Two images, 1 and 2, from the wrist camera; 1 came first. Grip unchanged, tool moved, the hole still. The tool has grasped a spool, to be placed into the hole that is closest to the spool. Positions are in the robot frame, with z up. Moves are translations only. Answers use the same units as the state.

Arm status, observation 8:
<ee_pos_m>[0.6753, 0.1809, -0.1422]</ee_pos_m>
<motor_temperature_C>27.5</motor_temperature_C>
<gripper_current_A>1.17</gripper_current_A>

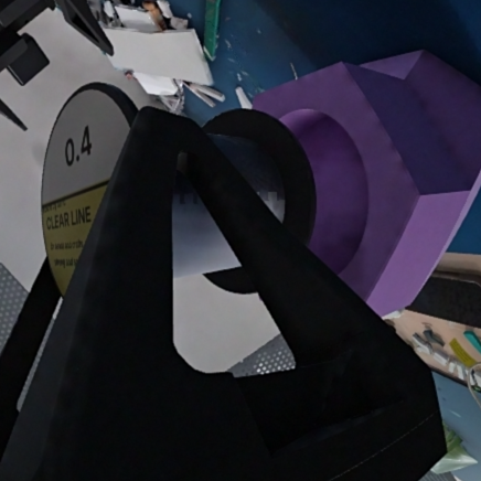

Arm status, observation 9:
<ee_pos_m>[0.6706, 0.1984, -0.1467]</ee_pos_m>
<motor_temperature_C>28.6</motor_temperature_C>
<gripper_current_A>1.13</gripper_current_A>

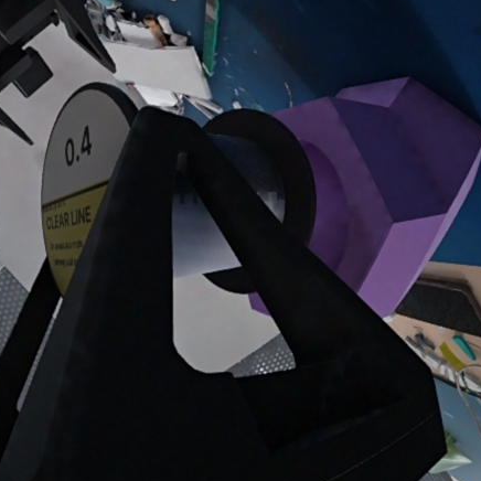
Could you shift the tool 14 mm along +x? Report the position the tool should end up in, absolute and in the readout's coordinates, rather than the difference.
[0.6846, 0.1984, -0.1467]
